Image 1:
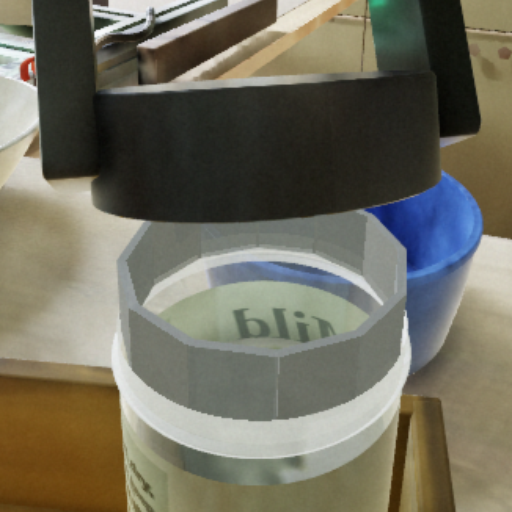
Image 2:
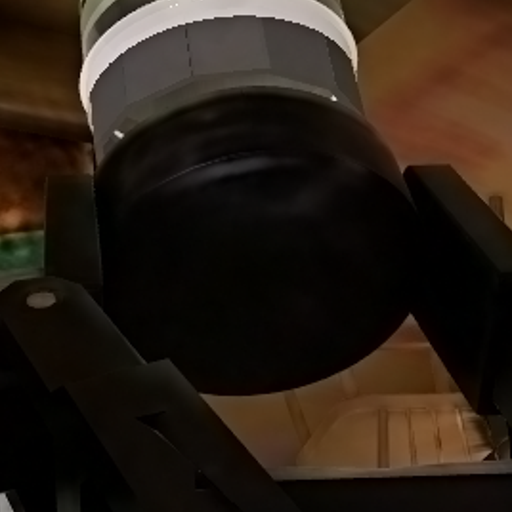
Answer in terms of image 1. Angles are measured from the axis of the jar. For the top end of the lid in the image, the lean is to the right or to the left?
left
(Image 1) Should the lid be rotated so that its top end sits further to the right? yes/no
yes
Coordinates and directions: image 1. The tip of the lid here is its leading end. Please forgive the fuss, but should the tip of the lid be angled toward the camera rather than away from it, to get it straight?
No
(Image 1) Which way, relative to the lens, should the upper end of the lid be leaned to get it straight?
Toward the lens
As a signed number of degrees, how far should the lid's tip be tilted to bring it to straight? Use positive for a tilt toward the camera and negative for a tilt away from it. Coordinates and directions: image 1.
-17.7°
